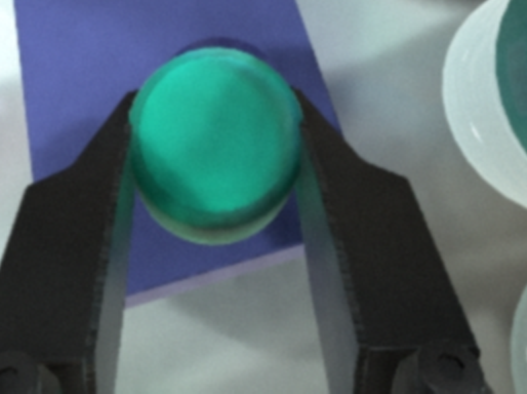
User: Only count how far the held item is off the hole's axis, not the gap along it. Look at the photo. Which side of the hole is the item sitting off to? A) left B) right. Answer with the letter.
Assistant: A
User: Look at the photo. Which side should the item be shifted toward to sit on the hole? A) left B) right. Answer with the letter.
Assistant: B
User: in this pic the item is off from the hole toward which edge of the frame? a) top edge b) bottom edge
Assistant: b
